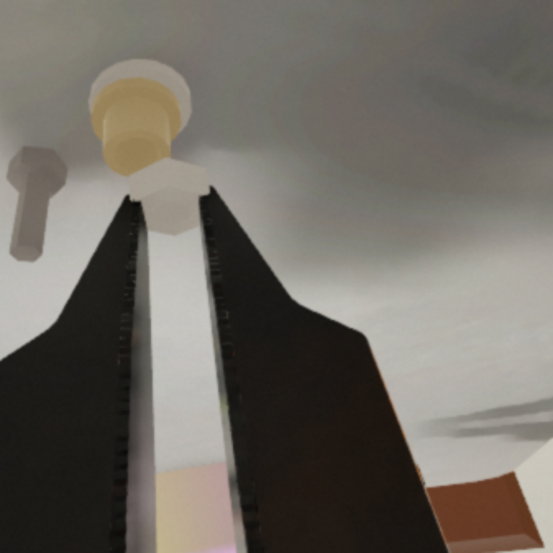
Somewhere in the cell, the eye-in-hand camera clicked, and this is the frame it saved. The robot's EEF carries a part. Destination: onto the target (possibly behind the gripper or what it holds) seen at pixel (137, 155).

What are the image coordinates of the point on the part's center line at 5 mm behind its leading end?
x=171, y=212

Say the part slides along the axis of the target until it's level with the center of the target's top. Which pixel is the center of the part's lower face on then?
x=168, y=171

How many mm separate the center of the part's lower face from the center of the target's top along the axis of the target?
2.7 mm

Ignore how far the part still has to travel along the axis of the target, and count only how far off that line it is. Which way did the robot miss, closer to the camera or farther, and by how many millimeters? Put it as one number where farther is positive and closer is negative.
+3.8 mm

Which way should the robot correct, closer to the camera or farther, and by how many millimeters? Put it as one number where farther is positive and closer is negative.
-3.8 mm

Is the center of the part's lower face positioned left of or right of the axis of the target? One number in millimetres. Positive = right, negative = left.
4.7

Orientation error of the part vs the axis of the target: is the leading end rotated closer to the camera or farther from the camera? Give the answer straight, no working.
Closer

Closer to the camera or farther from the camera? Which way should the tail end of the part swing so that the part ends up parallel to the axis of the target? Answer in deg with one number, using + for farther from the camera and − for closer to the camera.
-4.3

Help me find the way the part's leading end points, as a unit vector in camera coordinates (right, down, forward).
[-0.07, -0.84, 0.54]

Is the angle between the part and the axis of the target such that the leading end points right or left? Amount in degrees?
Left, 0.9°

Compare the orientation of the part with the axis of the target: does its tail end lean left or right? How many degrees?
Right, 0.9°

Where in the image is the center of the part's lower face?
x=169, y=185
